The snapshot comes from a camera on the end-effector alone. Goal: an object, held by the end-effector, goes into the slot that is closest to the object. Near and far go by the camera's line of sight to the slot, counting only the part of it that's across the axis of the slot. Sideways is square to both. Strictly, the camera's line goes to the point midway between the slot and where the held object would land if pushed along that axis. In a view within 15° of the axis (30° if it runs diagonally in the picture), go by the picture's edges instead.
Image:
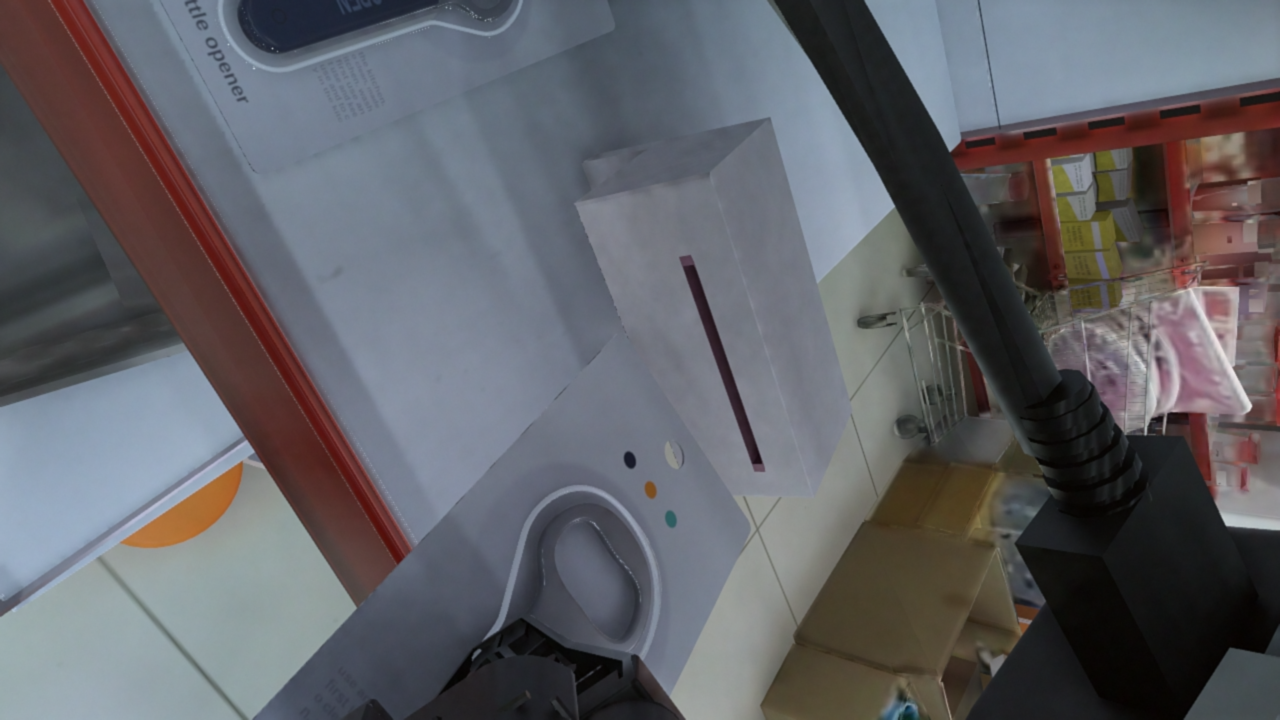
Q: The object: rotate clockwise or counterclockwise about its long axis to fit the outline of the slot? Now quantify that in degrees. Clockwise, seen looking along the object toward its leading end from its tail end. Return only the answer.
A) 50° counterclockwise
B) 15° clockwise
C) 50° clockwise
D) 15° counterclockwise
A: B
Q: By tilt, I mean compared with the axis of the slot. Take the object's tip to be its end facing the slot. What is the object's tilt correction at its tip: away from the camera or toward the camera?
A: The tip needs 2° toward the camera.
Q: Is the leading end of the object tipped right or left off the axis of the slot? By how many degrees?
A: 0°
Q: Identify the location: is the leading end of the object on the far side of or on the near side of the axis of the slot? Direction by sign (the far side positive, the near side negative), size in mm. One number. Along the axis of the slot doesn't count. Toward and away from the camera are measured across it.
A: -2.1
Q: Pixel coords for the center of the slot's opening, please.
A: [725, 370]
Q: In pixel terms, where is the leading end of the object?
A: [688, 432]
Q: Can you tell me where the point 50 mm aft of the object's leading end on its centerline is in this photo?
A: [610, 550]
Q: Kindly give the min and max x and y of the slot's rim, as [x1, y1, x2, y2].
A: [682, 264, 763, 464]
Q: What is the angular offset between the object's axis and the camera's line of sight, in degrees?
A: 43°
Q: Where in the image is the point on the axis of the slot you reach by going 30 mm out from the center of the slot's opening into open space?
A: [688, 424]
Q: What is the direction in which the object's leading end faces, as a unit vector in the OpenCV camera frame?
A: [0.42, -0.50, 0.76]
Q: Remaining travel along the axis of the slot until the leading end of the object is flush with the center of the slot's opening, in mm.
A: 34.7 mm
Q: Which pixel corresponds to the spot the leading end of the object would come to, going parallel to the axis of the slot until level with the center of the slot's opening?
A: [731, 368]
